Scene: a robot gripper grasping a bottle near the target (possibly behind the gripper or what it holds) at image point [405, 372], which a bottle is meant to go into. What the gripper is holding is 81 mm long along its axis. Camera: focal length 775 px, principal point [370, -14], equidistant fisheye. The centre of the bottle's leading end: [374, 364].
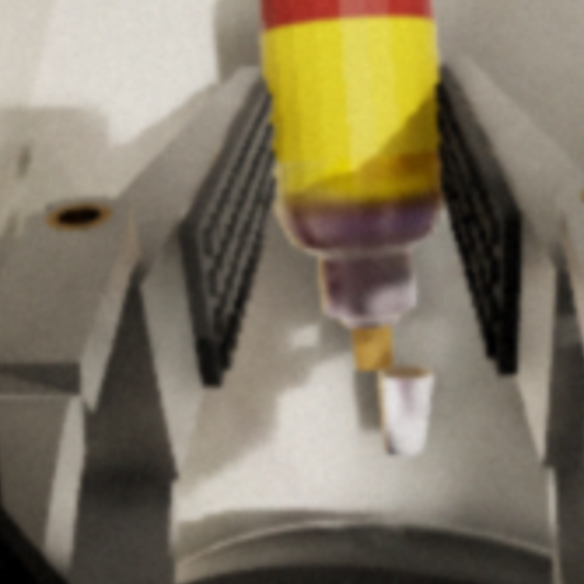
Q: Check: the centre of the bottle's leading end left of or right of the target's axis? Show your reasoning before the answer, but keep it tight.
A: Leading end at [374, 364], target at [405, 372]
Gap along the axis ≈ 2.5 mm
Pushed straight in, it lands at [374, 376]
Its miss has a component of 31.4 px left
Scale that way ≈ 5.28 px/mm
Offset = 31.4 / 5.28 = 5.9 mm
=> Left
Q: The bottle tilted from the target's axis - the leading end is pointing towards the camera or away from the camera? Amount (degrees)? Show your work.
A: If it were straight, the bottle would be seen about 77° from end-on
It's seen about 72° from end-on
Its rear end leans 77 - 72 = 5° towards the camera, so its leading end points away from the camera
=> Away, 5°
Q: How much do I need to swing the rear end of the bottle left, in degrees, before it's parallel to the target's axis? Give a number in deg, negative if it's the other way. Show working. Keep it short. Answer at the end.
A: Leading end at [374, 364]
50 mm back along its center line: [353, 103]
If it were straight, that would be at [377, 104]
The difference has a component of 23.7 px left
At about 5.34 px/mm, that's 23.7 / 5.34 = 4.4 mm
Its rear end leans asin(4.4 / 50) = 5° that way, so its leading end points right
=> -5
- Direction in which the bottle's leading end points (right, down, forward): [0.08, 0.98, -0.18]
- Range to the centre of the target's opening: 15.5 cm
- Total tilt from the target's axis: 7°
